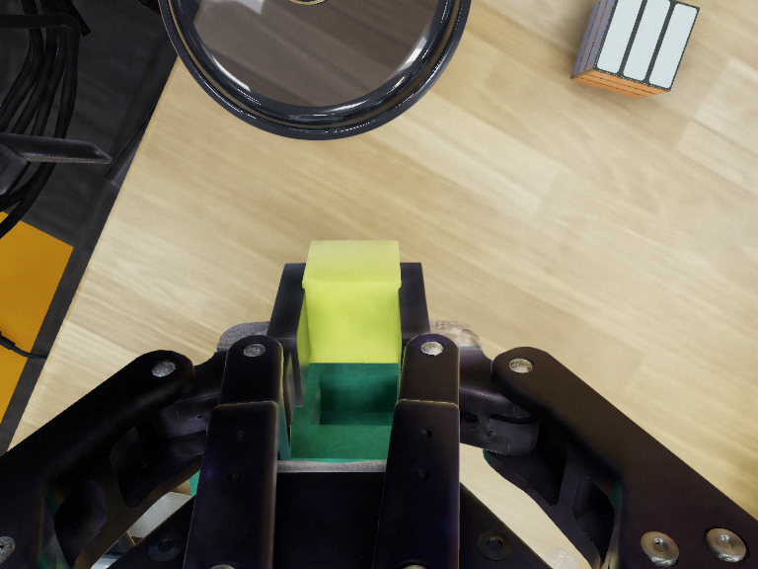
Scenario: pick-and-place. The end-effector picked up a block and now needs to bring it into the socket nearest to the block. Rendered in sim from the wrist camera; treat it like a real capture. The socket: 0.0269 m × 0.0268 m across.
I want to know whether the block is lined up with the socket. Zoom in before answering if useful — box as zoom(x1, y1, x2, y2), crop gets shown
zoom(210, 210, 540, 540)
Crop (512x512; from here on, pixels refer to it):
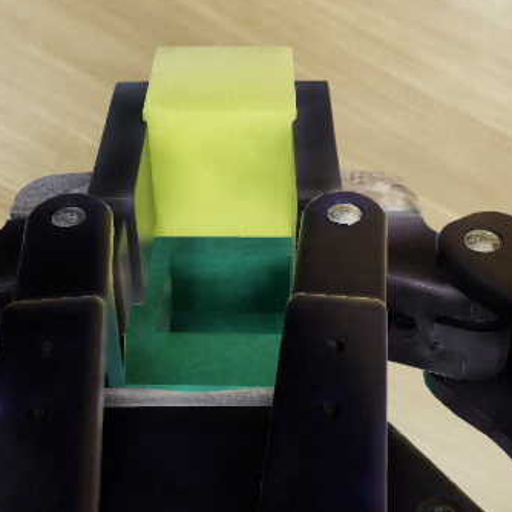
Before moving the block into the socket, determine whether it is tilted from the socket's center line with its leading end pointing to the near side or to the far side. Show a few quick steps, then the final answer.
Leading end at [224, 197]
20 mm back along its center line: [222, 107]
If it were straight, that would be at [223, 104]
The difference has a component of 2.6 px to the near side
At about 2.38 px/mm, that's 2.6 / 2.38 = 1.1 mm
Its back end leans asin(1.1 / 20) = 3° that way, so its leading end points to the far side
=> Far side
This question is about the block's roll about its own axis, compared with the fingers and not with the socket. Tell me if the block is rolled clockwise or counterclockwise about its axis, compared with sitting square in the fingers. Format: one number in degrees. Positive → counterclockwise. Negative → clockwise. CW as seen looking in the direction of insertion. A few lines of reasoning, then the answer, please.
Across its leading end, its midline runs from [157, 197] to [291, 197]
Square in the fingers, that would run from [157, 197] to [291, 198]
So it's rolled about 0°
=> 0
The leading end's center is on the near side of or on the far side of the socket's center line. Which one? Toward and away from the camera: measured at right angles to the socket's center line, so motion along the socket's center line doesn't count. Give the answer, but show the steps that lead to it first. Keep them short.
Leading end at [224, 197], socket at [227, 291]
Gap along the axis ≈ 26.0 mm
Pushed straight in, it lands at [226, 306]
Its miss has a component of 14.9 px to the near side
Scale that way ≈ 2.97 px/mm
Offset = 14.9 / 2.97 = 5.0 mm
=> Near side
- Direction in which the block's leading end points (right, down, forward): [0.00, 0.87, 0.49]
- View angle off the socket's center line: 53 deg
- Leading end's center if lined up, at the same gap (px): [225, 184]
